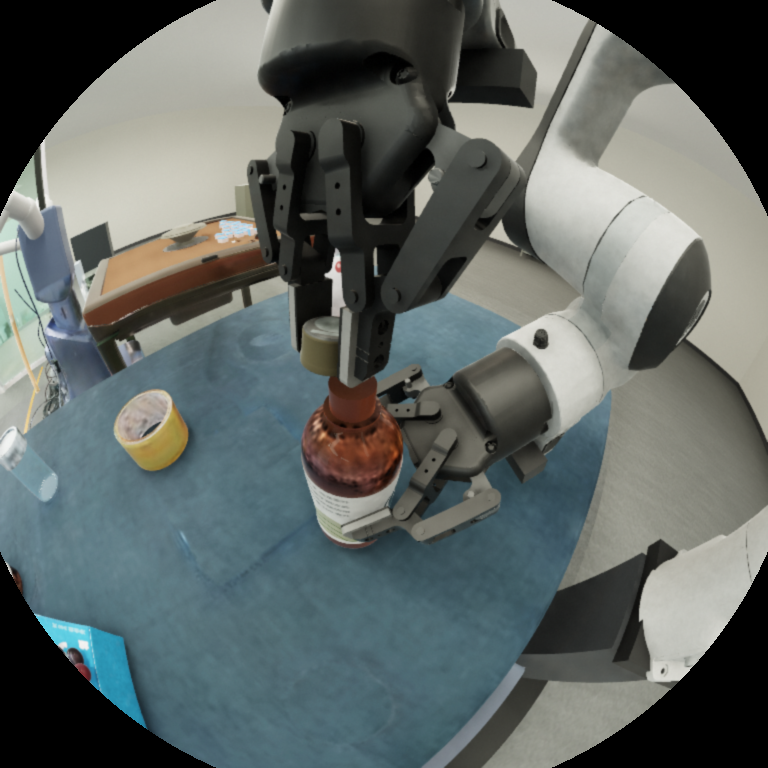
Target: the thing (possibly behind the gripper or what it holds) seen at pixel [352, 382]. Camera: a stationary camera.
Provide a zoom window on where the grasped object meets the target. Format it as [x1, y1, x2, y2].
[250, 280, 410, 440]
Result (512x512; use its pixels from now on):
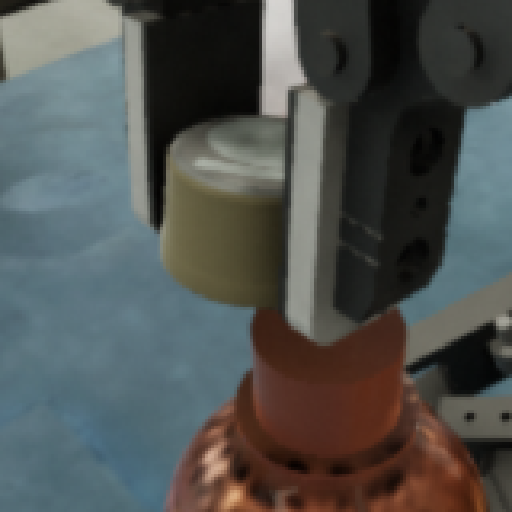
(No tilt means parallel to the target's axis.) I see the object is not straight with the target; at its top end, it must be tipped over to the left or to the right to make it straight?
It must be tipped to the left.
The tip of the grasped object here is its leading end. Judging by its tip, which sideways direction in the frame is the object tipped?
Left
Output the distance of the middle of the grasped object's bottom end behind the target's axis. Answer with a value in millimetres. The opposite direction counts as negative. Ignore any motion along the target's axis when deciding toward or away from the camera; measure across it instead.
+6.0
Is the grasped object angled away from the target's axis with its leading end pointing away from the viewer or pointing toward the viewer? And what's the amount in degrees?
Toward, 7 deg
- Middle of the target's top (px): (328, 328)
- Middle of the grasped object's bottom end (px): (259, 254)
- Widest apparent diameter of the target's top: 157 px
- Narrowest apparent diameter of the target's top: 105 px
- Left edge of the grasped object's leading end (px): (161, 248)
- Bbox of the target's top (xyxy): [250, 279, 407, 384]
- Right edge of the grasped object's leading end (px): (356, 261)
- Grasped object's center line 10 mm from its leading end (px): (263, 197)
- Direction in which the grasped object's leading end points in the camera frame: [-0.16, 0.81, 0.56]
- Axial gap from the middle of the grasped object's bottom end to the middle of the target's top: 10.2 mm
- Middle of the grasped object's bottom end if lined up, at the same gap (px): (329, 278)
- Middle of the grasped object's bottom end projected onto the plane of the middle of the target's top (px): (261, 304)
